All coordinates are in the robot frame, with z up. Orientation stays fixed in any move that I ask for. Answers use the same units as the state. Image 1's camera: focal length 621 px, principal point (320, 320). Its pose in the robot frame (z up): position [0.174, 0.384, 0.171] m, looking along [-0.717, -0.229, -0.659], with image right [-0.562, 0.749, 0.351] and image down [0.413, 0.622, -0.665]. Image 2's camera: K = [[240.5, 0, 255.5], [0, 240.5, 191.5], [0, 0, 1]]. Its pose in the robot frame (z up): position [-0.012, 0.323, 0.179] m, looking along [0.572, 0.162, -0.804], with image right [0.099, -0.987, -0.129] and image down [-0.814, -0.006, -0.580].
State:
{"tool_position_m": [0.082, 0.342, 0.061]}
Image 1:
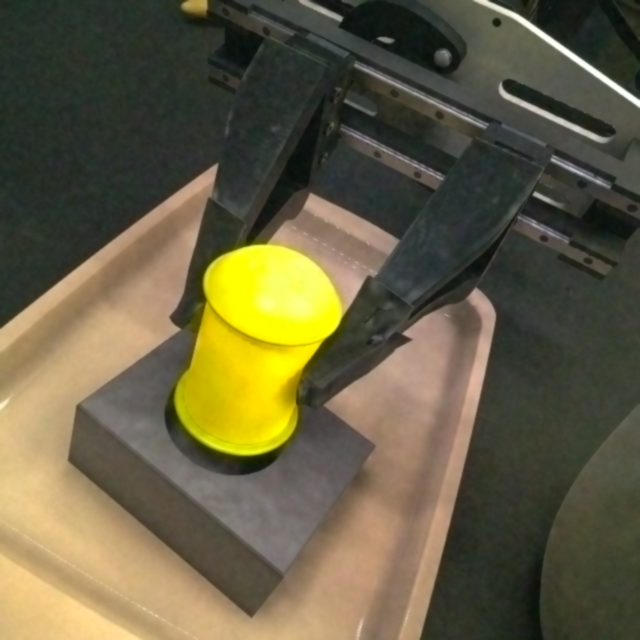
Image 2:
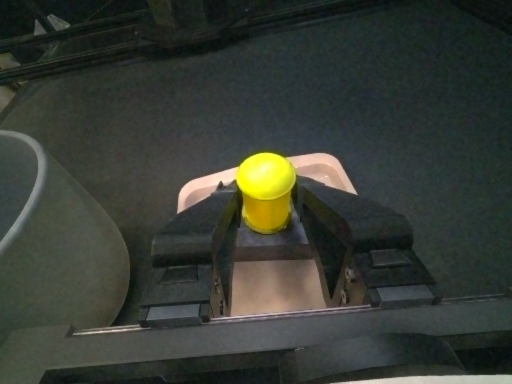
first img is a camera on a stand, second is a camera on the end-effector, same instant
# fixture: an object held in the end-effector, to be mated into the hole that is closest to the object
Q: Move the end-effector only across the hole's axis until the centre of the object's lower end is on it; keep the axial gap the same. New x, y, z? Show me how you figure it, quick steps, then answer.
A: Now at [0.082, 0.342, 0.061]
Move by [0.002, 0.000, 0.000]
x: 0.082 + 0.002 = 0.084
y: 0.342 + 0.000 = 0.342
z: 0.061 + 0.000 = 0.061
Answer: [0.084, 0.342, 0.061]

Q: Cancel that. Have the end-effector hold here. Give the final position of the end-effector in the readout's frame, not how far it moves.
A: [0.082, 0.342, 0.061]
